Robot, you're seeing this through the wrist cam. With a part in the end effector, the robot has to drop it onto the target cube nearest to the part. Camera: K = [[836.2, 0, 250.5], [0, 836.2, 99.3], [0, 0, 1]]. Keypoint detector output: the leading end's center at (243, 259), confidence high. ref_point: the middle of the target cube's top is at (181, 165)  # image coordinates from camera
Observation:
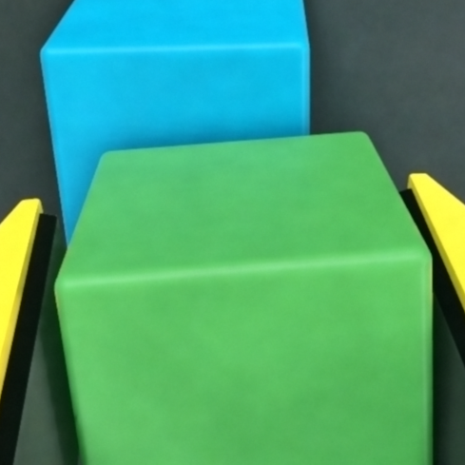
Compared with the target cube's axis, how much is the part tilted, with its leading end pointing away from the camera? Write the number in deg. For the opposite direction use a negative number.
7.9

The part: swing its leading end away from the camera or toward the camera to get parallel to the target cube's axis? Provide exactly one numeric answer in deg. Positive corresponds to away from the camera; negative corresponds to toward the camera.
-7.9

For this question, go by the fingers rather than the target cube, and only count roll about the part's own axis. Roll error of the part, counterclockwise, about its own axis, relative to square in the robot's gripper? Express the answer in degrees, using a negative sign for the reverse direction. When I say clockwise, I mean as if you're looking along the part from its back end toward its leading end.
1.3

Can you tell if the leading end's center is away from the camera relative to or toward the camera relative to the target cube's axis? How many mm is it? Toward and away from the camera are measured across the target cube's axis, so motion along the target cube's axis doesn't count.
Away, 9.1 mm

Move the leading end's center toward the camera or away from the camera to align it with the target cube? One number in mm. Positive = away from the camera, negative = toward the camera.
-9.1

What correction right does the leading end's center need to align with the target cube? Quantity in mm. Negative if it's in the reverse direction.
-8.4

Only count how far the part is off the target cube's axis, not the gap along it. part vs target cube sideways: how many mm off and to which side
8.4 mm, right

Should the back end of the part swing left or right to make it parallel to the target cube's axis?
Left

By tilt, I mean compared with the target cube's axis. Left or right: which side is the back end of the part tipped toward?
Right

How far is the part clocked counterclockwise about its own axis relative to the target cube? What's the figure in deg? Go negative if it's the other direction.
2.2

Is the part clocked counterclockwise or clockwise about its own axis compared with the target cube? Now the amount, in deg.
Counterclockwise, 2.2°
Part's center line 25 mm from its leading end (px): (253, 392)
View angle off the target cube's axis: 29.4°
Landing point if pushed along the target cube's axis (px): (244, 238)
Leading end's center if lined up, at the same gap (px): (177, 184)
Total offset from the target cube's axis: 12.4 mm
